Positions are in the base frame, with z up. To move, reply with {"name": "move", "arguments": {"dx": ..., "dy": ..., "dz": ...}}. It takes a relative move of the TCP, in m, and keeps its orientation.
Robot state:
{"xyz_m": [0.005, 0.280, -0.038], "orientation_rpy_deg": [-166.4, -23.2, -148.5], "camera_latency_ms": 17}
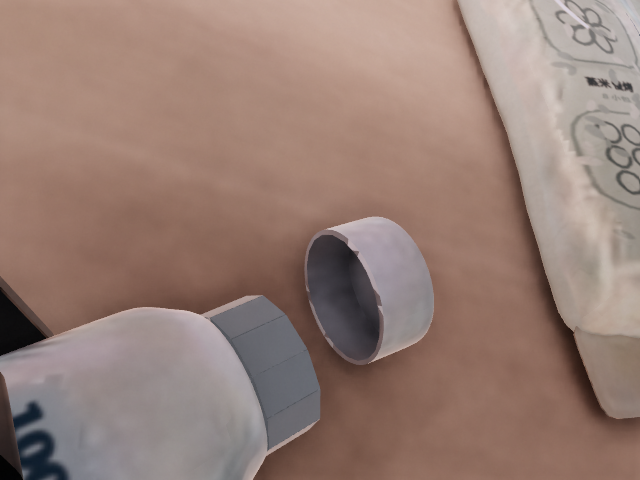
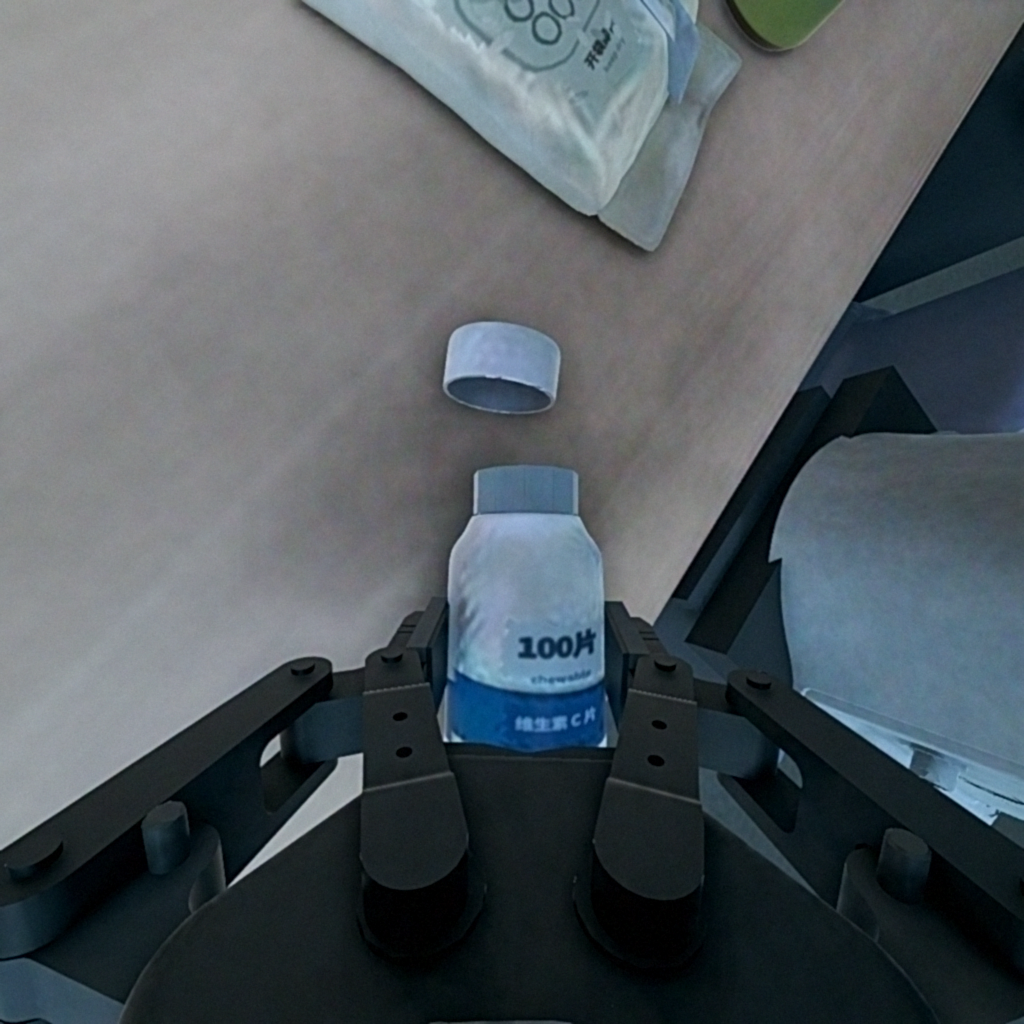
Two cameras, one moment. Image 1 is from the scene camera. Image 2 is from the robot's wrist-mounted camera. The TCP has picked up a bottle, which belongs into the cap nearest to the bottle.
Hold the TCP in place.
{"name": "move", "arguments": {"dx": 0.000, "dy": 0.000, "dz": 0.000}}
